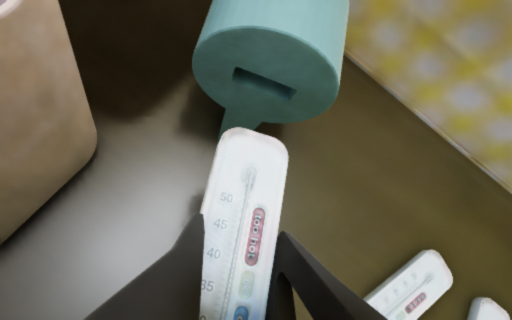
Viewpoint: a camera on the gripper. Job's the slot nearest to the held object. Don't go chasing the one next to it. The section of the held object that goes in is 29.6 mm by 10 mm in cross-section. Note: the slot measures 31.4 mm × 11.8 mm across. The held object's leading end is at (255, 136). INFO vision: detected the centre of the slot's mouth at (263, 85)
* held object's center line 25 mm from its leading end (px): (244, 190)
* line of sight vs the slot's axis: 54°
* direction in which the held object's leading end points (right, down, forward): [0.17, -0.89, 0.43]
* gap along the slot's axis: 31 mm
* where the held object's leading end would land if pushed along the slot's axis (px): (269, 79)
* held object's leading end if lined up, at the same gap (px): (250, 140)
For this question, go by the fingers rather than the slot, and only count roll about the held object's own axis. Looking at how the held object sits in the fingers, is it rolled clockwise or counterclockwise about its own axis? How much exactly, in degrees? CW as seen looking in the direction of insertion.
2° counterclockwise
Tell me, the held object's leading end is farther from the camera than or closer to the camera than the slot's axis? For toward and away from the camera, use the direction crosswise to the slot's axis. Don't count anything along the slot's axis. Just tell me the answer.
closer
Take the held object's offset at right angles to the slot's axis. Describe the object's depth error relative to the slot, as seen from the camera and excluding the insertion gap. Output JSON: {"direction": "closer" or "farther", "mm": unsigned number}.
{"direction": "closer", "mm": 5}
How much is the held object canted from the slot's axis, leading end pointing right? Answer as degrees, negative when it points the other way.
-1
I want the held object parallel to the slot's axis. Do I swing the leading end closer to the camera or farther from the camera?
closer
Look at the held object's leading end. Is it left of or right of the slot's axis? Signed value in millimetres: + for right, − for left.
+2
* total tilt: 3°
